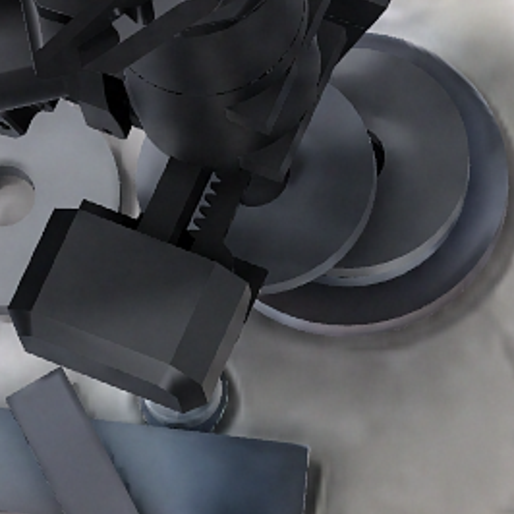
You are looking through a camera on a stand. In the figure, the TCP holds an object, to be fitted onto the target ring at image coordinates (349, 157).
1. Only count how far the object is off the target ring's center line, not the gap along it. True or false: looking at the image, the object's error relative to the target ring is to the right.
False

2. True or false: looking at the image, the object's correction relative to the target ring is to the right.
True

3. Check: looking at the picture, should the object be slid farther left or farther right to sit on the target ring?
Farther right

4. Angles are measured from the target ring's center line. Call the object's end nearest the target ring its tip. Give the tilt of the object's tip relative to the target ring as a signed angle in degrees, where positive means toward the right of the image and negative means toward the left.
+5°

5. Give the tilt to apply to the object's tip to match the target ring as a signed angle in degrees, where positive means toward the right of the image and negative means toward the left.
-5°

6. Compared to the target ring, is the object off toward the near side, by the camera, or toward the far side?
Toward the near side, 6 mm.

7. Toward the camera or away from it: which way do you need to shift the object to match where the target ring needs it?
Away

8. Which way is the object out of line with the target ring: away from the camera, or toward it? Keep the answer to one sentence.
It is out of line toward the camera.
